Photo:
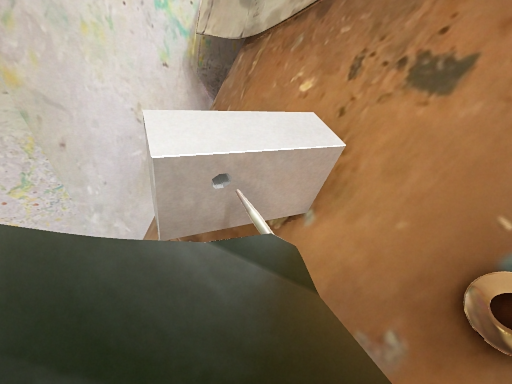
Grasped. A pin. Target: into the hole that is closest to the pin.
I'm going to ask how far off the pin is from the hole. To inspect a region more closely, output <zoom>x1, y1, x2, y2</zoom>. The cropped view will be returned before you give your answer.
<zoom>180, 160, 280, 260</zoom>
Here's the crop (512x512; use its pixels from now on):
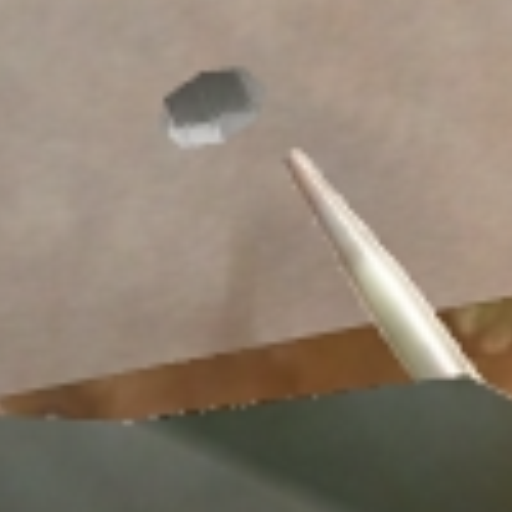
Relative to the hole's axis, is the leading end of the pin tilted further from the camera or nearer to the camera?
Nearer
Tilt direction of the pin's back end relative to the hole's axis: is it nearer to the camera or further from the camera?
Further
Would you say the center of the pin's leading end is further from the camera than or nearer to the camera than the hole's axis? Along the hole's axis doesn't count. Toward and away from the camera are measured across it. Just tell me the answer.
Further
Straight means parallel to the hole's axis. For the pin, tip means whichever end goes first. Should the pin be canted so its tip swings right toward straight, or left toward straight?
Right
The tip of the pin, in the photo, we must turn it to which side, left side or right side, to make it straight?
right
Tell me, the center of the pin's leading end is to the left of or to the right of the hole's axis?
Right
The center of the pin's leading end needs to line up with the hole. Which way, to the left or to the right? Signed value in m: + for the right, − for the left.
-0.0044
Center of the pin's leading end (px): (287, 151)
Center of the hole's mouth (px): (212, 108)
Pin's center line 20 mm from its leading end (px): (417, 337)
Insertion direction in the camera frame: [-0.37, -0.71, 0.59]
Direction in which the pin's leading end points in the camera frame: [-0.56, -0.77, 0.31]
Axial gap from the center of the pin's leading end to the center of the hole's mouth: 0.0043 m
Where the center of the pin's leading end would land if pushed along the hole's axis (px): (271, 117)
